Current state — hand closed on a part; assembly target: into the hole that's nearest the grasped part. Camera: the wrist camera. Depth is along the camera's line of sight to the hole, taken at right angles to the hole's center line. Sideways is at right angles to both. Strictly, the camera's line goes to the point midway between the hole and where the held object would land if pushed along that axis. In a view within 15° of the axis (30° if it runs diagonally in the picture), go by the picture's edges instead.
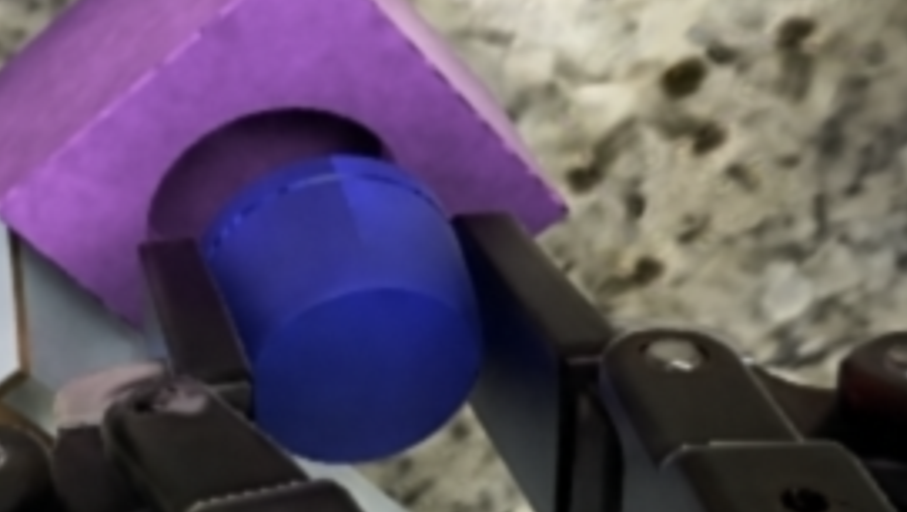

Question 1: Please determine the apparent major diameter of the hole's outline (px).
266 px

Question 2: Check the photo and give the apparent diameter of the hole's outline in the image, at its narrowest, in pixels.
210 px

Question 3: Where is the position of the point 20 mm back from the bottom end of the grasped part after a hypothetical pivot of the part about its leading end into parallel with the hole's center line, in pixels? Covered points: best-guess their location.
[360, 369]

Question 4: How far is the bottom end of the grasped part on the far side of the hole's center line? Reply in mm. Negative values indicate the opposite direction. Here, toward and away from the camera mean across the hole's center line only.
+3.0

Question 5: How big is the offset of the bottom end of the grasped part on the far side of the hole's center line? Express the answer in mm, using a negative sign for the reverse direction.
+3.0

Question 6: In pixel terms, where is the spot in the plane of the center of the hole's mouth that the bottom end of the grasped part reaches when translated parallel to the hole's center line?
[308, 231]

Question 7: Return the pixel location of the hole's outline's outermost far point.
[312, 317]

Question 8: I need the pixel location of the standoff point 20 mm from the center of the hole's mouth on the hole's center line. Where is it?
[311, 322]

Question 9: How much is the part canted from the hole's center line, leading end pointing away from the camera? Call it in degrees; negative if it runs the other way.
0

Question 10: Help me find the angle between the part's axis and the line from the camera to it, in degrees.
39 deg

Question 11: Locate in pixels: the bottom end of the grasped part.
[319, 261]

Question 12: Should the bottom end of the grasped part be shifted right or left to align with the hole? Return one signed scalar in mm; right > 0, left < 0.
-3.2

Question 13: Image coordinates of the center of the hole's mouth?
[277, 221]
